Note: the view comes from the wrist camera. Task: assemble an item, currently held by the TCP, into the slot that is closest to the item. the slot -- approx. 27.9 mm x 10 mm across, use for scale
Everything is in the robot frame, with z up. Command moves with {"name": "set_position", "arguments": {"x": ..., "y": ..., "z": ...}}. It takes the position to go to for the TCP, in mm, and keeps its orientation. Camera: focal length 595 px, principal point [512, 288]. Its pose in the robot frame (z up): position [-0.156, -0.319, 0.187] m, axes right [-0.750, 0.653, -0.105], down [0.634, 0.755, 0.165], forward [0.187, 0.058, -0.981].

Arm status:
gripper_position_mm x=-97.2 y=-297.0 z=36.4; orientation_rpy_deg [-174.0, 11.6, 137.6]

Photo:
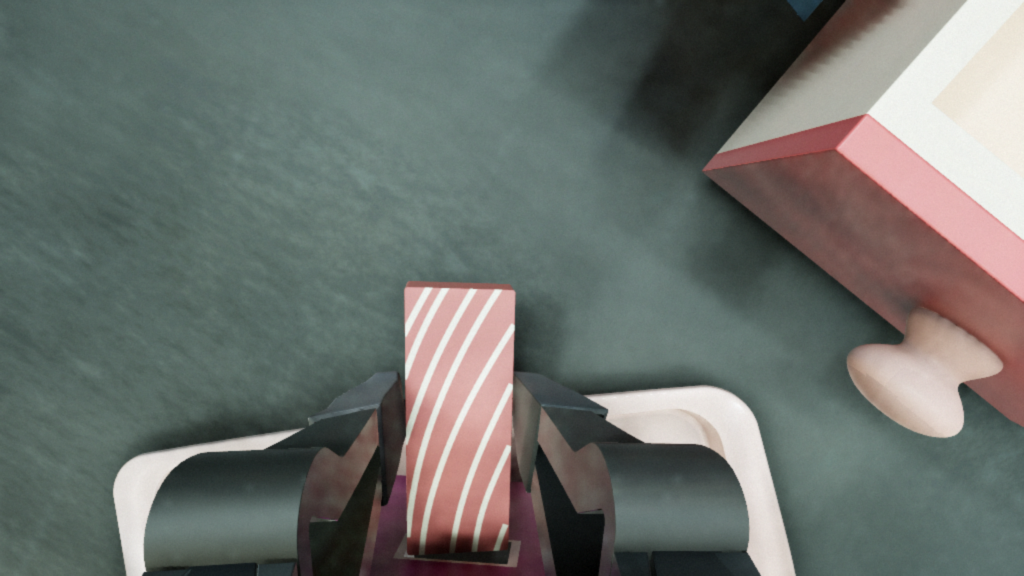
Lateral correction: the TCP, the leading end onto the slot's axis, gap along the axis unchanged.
{"name": "set_position", "arguments": {"x": -97.7, "y": -296.5, "z": 38.8}}
